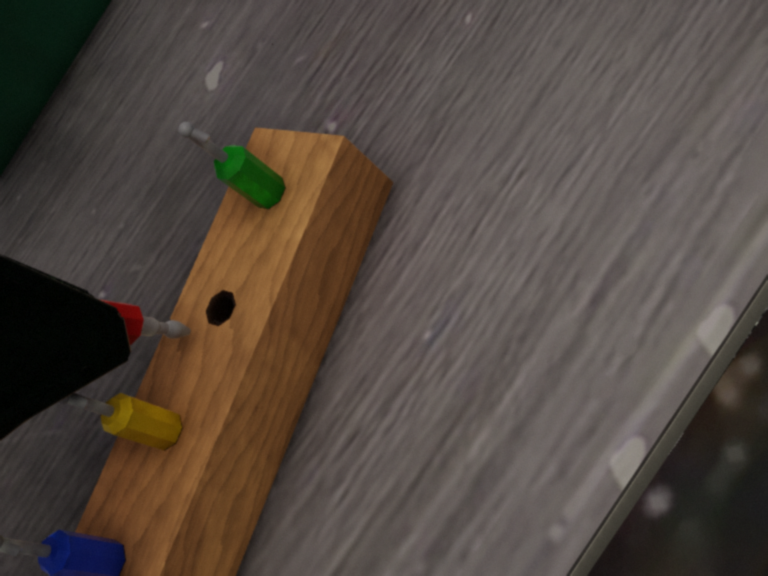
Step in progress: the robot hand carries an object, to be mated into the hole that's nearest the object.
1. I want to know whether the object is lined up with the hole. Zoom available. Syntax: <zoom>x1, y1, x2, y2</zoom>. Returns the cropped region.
<zoom>120, 260, 290, 430</zoom>
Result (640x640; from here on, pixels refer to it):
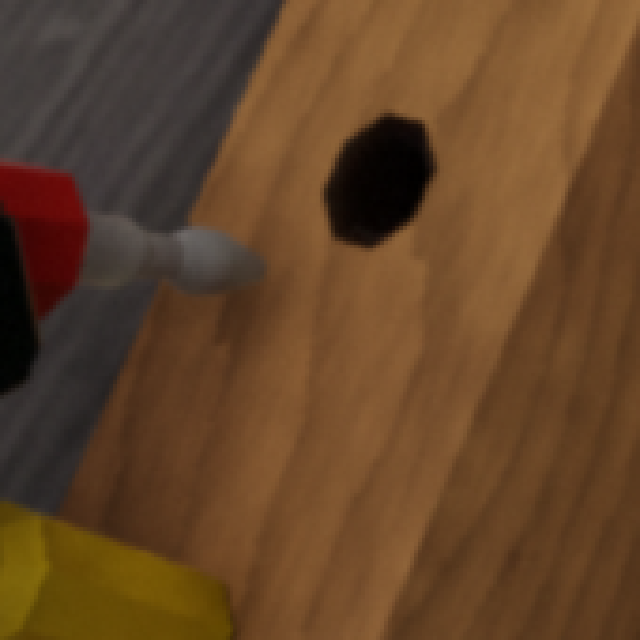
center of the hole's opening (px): (378, 180)
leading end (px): (260, 269)
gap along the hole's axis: 2.3 mm
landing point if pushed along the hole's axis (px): (284, 280)
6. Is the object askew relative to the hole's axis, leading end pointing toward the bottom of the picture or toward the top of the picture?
up
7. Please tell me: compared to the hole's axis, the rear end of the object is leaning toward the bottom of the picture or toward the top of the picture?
down
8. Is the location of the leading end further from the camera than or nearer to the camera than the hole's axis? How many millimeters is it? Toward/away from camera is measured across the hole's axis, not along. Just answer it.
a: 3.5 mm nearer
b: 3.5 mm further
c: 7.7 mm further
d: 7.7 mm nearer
b
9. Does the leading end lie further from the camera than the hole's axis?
yes
